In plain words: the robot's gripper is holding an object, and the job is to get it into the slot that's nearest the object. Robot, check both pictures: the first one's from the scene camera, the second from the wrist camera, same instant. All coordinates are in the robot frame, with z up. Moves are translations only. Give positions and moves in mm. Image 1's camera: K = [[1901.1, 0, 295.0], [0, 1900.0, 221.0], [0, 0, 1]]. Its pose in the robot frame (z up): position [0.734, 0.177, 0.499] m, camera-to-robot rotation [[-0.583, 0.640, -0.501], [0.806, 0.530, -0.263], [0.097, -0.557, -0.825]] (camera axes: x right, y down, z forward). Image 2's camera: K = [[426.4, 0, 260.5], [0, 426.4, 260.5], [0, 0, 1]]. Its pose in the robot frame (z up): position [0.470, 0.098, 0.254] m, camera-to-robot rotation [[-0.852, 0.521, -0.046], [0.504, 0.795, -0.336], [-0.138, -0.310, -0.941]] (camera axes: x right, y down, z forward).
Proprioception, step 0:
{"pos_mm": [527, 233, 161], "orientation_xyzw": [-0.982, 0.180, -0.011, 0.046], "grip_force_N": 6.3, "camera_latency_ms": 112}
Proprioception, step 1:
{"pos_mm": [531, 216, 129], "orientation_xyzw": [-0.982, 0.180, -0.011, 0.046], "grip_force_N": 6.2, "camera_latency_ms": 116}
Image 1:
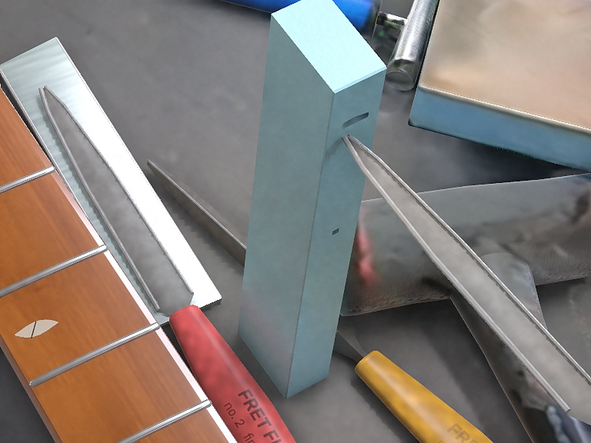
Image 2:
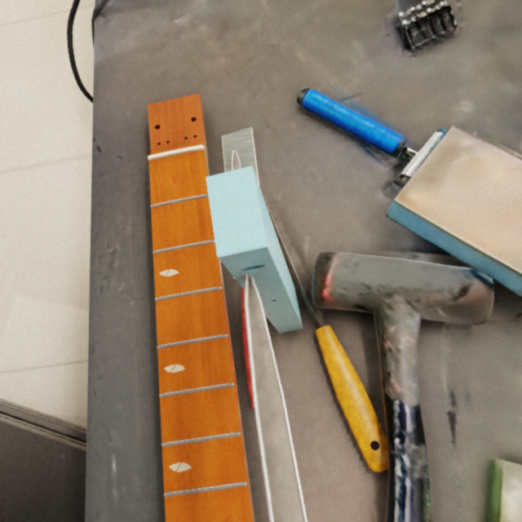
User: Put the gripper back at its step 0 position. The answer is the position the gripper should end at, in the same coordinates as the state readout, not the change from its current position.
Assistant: [527, 233, 161]
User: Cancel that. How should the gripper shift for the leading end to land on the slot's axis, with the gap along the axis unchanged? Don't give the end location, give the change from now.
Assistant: [-2, 1, 5]
